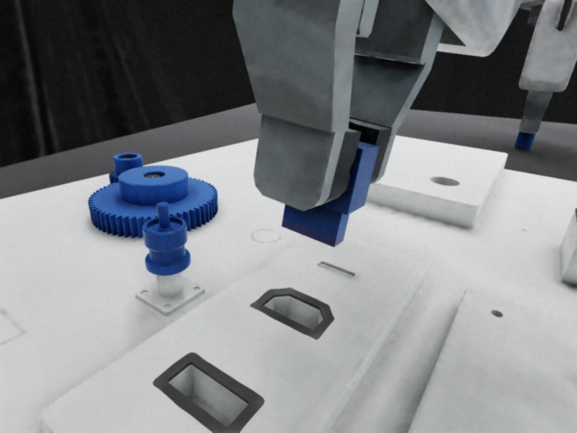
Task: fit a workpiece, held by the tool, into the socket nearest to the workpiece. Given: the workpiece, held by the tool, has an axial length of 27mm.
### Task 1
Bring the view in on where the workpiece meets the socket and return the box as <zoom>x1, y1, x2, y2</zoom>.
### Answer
<zoom>240, 130, 460, 350</zoom>
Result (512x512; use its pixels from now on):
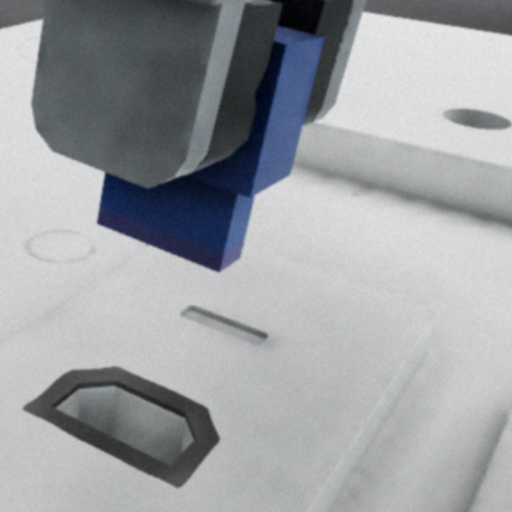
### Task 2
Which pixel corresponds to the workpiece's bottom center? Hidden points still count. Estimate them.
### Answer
(171, 238)
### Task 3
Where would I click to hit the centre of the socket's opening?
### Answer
(129, 415)
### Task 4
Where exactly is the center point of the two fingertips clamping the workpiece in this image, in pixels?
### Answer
(192, 145)
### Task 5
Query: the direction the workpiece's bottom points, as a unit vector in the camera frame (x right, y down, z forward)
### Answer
[-0.16, 0.92, 0.35]
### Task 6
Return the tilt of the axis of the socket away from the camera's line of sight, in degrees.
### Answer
51°
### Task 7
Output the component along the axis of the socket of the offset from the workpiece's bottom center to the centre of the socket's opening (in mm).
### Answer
25.1 mm
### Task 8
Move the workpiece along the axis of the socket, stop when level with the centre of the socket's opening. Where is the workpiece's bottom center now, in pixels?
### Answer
(157, 405)
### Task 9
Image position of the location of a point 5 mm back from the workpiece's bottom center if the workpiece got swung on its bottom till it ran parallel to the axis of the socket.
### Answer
(174, 201)
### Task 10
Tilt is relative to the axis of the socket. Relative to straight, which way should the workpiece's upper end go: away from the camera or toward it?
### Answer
Its upper end should go toward the camera.
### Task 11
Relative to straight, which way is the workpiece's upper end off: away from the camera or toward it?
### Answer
Its upper end is off away from the camera.
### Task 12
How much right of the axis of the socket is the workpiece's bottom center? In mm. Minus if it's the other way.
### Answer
+3.6
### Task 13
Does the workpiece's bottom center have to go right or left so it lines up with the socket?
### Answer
Left
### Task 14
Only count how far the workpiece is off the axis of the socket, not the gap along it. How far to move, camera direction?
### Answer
2.4 mm toward the camera.
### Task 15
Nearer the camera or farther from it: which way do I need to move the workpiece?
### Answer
Nearer the camera.
